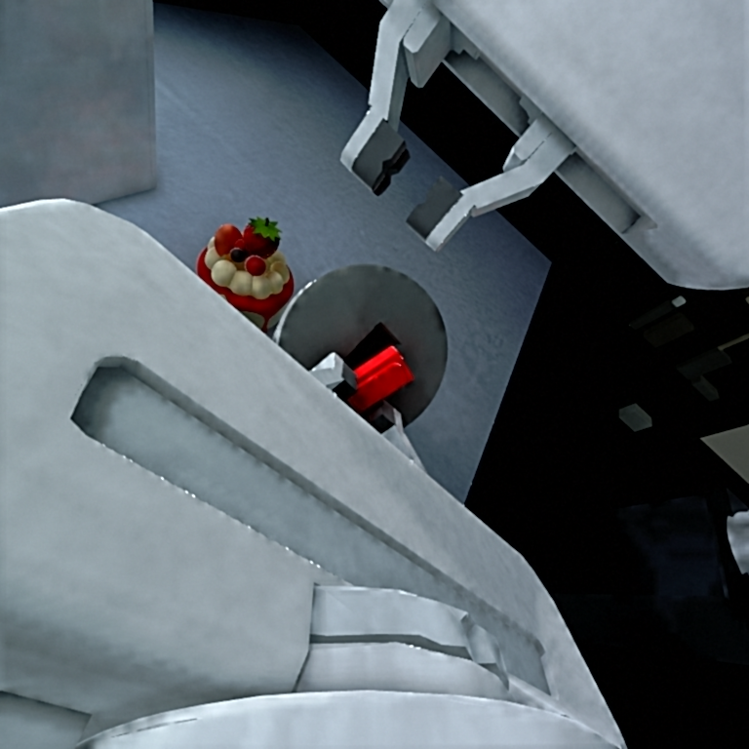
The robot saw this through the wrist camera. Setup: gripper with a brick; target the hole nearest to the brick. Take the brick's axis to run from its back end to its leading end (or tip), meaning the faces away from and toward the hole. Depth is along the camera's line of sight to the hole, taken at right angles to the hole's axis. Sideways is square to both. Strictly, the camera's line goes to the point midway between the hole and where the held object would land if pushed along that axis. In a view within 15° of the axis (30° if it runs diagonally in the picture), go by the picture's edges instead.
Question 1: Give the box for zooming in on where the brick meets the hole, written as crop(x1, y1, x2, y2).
crop(270, 250, 470, 450)
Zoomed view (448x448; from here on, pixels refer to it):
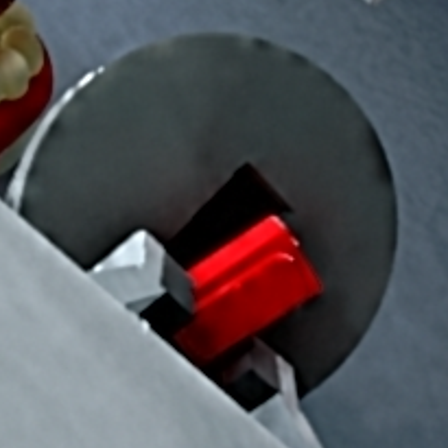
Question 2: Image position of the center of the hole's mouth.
[223, 239]
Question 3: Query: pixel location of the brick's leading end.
[230, 284]
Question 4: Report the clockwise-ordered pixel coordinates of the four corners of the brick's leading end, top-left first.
[149, 297], [273, 214], [308, 272], [189, 351]
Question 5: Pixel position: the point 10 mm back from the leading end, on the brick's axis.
[241, 301]
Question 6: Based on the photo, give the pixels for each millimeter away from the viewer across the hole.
4.3
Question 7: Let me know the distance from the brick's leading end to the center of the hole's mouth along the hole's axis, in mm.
5.8 mm
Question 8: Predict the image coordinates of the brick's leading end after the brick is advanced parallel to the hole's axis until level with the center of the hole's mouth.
[222, 279]
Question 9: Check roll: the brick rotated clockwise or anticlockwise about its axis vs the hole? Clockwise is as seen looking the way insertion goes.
clockwise
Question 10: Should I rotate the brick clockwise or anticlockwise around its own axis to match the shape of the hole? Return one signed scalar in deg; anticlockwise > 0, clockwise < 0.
11
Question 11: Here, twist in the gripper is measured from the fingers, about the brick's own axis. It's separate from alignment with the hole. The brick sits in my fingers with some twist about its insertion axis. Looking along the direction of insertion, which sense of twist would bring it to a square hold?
Counterclockwise
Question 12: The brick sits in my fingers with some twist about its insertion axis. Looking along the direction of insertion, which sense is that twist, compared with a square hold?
Clockwise
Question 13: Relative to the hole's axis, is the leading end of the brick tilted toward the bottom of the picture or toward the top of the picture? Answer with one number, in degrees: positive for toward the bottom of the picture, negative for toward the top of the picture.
-10
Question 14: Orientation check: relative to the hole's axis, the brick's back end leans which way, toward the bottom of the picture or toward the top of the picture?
down
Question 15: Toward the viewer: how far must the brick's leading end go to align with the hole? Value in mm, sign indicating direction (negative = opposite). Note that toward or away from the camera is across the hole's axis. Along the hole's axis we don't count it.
4.4
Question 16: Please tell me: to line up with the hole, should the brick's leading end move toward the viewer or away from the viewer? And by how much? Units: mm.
toward, 4.4 mm
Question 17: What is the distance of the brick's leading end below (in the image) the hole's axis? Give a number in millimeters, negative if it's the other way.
8.0
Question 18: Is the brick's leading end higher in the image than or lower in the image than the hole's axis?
lower
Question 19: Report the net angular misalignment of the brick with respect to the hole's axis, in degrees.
10°
